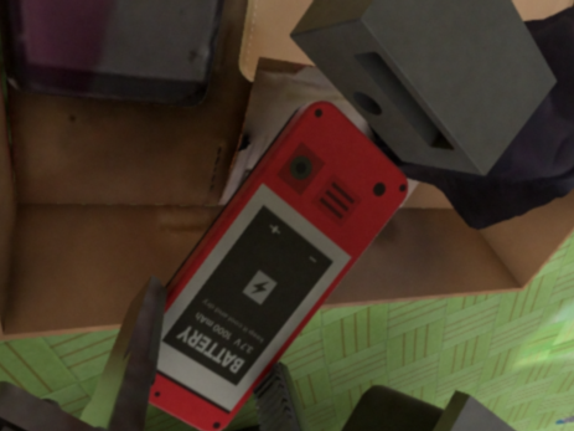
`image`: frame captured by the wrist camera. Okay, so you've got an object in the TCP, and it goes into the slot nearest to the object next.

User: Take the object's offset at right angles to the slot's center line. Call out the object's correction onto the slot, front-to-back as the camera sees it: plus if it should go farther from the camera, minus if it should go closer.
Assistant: +4.4 mm

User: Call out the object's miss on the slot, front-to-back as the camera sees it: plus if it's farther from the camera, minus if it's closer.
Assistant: -4.4 mm

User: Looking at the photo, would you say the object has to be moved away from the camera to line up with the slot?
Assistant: Yes

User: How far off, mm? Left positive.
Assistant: 4.4 mm

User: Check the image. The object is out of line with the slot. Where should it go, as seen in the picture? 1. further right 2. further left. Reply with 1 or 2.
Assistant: 1

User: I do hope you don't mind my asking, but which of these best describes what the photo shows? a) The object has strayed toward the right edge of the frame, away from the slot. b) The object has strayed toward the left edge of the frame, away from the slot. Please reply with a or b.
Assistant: b
